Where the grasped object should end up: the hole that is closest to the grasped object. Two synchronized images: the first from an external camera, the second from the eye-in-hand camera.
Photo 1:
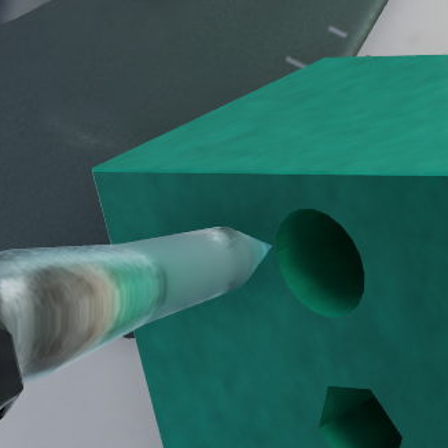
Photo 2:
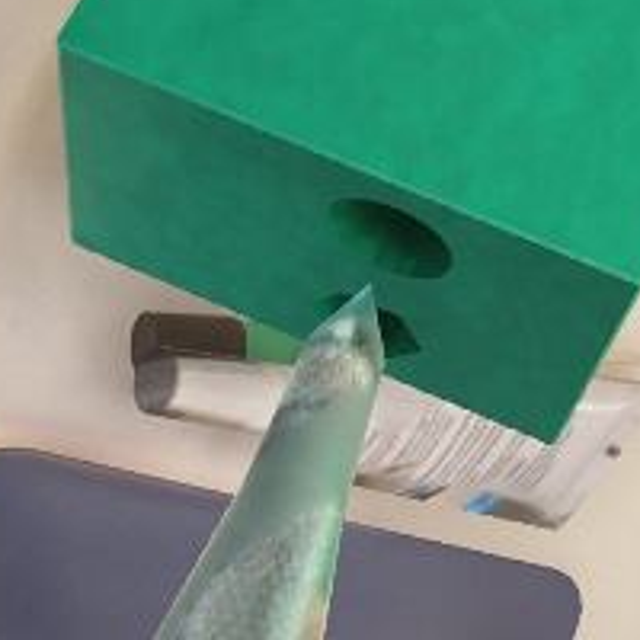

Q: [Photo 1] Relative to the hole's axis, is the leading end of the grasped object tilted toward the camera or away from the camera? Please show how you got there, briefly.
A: Leading end at (272, 245)
30 mm back along its center line: (111, 290)
If it were straight, that would be at (105, 334)
The difference has a component of 22.3 px toward the camera
At about 5.29 px/mm, that's 22.3 / 5.29 = 4.2 mm
Its back end leans asin(4.2 / 30) = 8° that way, so its leading end points away from the camera
Final answer: Away
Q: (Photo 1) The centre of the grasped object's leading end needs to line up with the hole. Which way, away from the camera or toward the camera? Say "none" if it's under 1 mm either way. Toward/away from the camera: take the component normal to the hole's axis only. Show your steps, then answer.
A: Photo 1: leading end at (272, 245), hole at (319, 263)
Photo 2: leading end at (370, 282), hole at (388, 239)
Let g be the gap along the axis, d the offset away from photo 1's camera, and s the offset downward in photo 1
s ≈ -4.8 mm
In photo 1 it looks 4.1 mm out along the axis: 0.74 g + 0.68 d + 0.01 s = 4.1
In photo 2 it looks 0.2 mm across the axis (right is positive): -0.9 d + 0.43 s = 0.2
Solving: g = 7.9 mm, d = -2.5 mm
Final answer: Away
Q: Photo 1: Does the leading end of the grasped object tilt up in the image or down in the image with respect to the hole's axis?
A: Down
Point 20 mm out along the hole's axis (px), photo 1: (214, 320)
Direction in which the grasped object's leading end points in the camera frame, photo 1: [0.64, -0.19, 0.74]
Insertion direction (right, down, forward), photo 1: [0.67, -0.36, 0.65]
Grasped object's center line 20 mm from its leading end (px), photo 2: (313, 444)
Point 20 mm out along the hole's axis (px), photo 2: (315, 401)
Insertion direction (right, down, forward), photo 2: [0.36, -0.77, 0.53]
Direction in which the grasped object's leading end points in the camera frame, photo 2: [0.26, -0.69, 0.68]
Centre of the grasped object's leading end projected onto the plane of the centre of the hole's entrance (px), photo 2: (399, 219)
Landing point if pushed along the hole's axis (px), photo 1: (313, 223)
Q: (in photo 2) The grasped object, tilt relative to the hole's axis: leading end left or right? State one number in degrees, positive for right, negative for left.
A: -4
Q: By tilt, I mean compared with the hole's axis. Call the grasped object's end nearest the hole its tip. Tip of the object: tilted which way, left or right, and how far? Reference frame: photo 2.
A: 4° to the left
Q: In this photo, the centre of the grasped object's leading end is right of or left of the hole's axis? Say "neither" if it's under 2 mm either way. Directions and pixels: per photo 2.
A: neither
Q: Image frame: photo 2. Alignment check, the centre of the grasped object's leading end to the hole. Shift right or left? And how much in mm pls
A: Left, 0.2 mm
